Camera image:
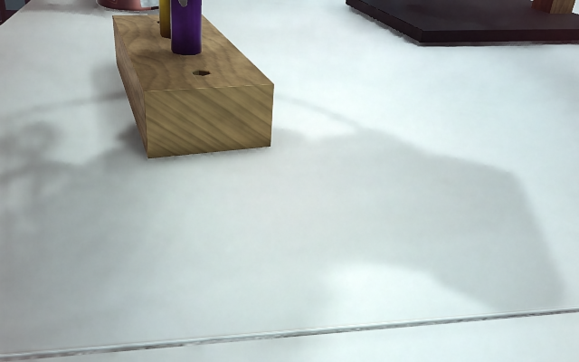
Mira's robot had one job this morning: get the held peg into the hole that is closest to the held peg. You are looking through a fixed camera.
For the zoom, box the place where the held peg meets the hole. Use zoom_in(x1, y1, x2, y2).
zoom_in(120, 0, 240, 120)
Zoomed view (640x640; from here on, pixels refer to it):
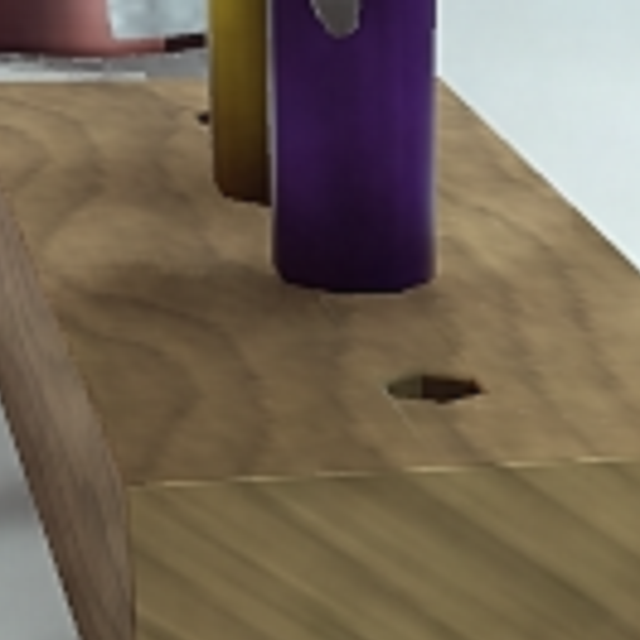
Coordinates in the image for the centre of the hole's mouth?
(433, 385)
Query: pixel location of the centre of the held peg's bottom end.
(342, 34)
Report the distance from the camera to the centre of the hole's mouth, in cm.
19.8 cm
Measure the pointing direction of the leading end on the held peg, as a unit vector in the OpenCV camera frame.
[0.08, 0.82, 0.56]
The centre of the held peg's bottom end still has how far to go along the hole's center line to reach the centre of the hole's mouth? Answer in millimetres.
21.6 mm
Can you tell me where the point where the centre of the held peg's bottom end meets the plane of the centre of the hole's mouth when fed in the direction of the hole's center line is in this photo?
(351, 362)
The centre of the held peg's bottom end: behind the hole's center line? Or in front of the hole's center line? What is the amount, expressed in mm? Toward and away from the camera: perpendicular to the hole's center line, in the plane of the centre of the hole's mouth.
4.6 mm behind
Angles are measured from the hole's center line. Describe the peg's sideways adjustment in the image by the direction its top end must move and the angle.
Right, 9°
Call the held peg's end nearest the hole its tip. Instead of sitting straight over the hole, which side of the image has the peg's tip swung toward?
Right
